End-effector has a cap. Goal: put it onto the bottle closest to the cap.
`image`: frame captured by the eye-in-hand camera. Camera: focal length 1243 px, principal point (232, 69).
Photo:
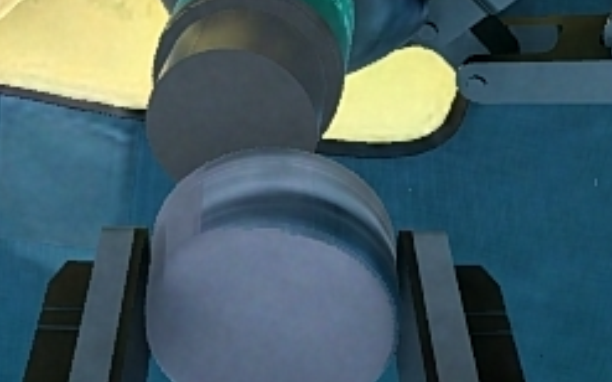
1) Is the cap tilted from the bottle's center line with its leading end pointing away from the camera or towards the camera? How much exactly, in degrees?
towards, 2°

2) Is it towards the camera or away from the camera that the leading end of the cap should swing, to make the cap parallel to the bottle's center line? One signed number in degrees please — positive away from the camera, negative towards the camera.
2

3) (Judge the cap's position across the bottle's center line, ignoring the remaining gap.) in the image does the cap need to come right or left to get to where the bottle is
left

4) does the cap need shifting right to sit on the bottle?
no

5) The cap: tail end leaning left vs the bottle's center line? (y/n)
no

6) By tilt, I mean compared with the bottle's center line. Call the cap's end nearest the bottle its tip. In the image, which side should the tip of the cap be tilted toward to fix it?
Right

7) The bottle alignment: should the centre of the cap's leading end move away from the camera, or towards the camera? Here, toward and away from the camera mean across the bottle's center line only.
towards

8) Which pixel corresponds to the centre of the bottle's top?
(230, 129)

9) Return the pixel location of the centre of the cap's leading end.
(272, 247)

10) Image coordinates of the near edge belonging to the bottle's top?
(251, 52)

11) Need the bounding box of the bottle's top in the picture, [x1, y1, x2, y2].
[145, 49, 317, 204]

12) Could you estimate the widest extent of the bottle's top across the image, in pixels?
175 px

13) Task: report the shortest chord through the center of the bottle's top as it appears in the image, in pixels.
152 px

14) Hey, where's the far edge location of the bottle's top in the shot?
(211, 201)

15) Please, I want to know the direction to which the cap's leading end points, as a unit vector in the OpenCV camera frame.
[0.03, -0.49, 0.87]

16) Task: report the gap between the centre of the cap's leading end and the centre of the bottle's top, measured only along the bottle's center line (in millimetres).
27 mm

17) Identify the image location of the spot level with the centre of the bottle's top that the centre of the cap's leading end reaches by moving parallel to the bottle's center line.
(291, 167)
